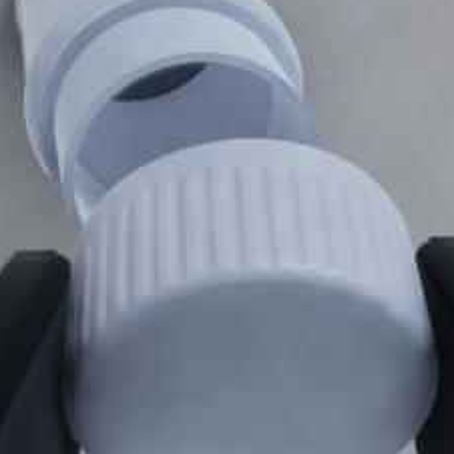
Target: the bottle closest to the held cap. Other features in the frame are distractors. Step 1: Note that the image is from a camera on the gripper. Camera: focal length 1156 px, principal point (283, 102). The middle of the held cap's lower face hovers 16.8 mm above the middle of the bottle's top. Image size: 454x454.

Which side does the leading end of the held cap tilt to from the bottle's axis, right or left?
right
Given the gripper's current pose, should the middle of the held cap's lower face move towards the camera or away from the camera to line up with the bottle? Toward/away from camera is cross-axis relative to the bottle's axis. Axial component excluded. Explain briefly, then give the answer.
Leading end at (242, 268), bottle at (195, 175)
Gap along the axis ≈ 16.8 mm
Pushed straight on, it lands at (213, 196)
Its miss has a component of 26.4 px away from the camera
Scale that way ≈ 7.45 px/mm
Offset = 26.4 / 7.45 = 3.5 mm
So: towards
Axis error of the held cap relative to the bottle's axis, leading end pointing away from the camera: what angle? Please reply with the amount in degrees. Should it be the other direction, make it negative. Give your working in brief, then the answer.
If it were straight, the held cap would be seen about 33° from end-on
It's seen about 45° from end-on
Its back end leans 45 - 33 = 12° away from the camera, so its leading end points towards the camera
So: -12
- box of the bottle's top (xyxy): [62, 52, 321, 288]
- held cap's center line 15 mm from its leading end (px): (252, 379)
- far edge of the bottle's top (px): (236, 279)
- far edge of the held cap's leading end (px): (289, 372)
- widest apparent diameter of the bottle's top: 264 px
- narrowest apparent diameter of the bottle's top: 232 px
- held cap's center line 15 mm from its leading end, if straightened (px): (274, 348)
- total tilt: 16°
